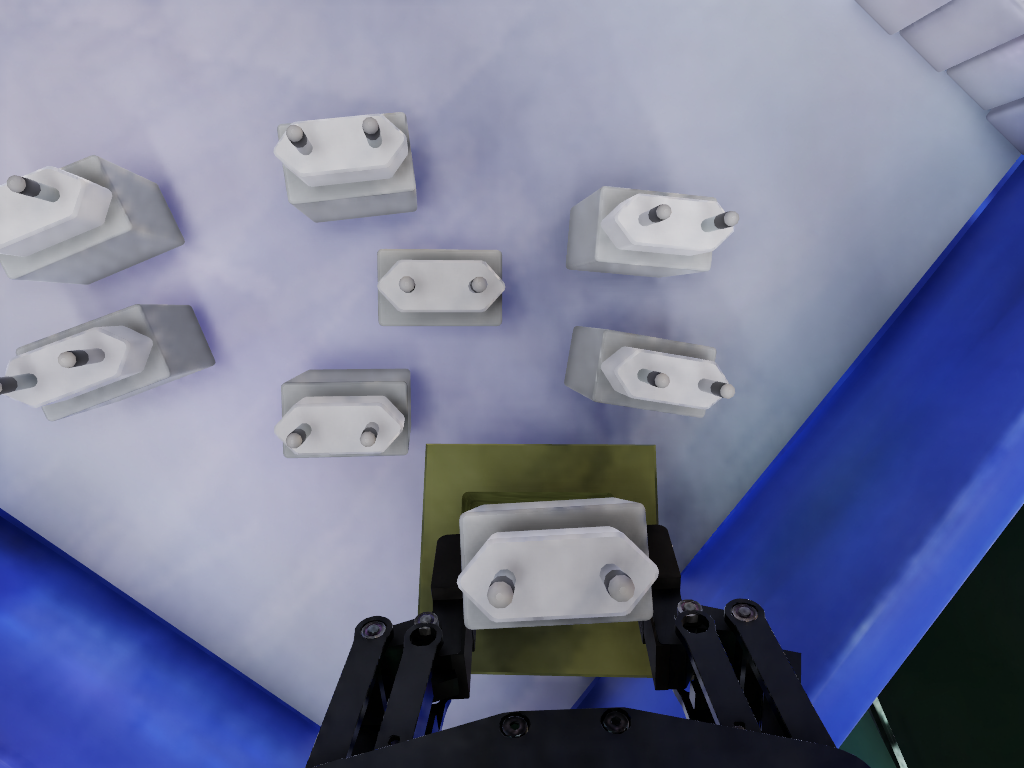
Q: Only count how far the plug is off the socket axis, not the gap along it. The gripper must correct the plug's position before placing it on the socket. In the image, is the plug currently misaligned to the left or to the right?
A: To the right

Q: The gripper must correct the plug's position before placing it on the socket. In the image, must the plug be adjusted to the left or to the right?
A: To the left

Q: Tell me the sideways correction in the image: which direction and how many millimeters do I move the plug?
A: Left, 4 mm

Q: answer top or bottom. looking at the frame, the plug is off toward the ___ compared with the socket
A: bottom

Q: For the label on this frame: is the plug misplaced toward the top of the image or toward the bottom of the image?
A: Bottom

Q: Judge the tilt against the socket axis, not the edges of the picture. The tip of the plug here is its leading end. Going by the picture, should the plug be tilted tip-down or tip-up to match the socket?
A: tip-down

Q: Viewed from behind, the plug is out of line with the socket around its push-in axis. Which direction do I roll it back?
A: Clockwise

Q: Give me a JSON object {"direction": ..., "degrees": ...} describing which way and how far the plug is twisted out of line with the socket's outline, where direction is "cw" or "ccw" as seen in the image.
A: {"direction": "ccw", "degrees": 4}
